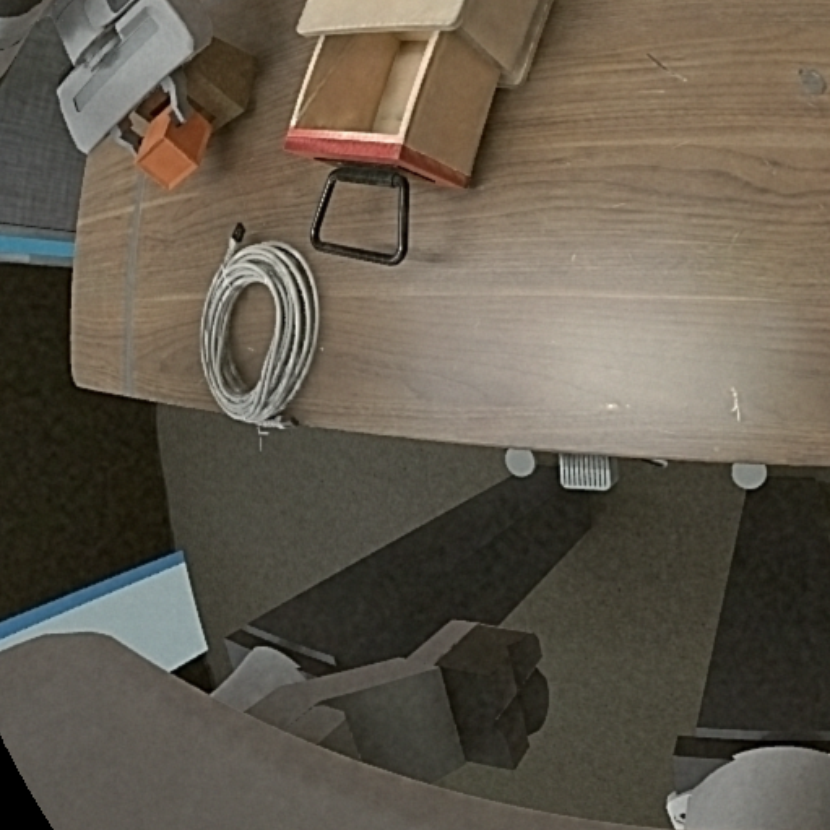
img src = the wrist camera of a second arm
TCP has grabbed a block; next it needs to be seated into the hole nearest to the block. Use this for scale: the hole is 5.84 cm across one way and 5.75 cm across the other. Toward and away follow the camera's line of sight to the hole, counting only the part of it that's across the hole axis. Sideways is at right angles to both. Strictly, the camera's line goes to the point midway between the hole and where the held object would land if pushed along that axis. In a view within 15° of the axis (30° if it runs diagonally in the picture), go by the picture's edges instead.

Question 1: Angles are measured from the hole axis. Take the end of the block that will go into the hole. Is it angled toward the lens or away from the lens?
Away from the lens
